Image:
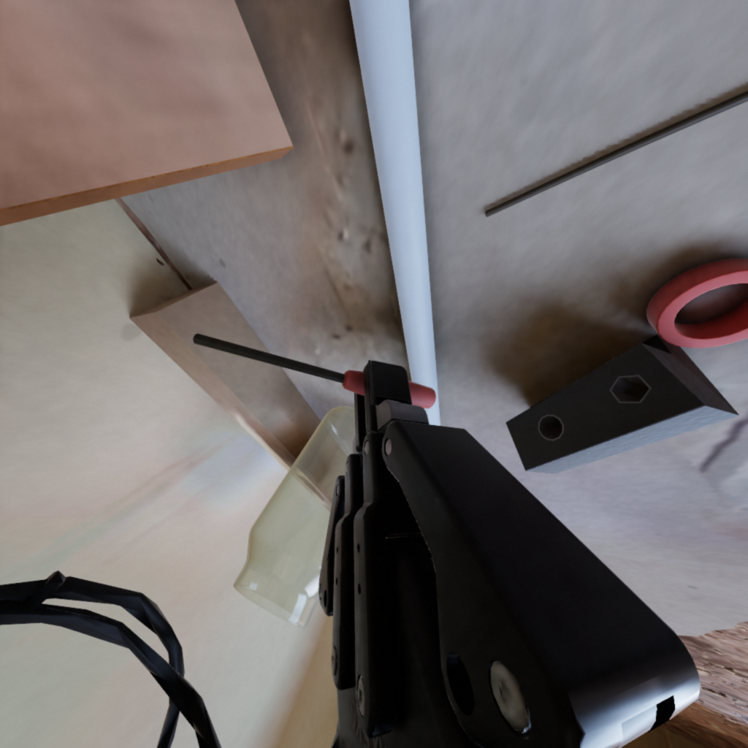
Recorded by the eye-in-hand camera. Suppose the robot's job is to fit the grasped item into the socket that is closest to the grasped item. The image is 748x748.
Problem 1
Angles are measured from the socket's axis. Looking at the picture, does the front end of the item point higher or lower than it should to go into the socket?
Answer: lower

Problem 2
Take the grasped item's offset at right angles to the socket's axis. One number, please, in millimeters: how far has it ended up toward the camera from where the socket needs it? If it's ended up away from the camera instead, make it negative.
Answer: +16.9 mm

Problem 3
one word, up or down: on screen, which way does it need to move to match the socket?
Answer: down

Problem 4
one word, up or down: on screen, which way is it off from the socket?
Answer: up
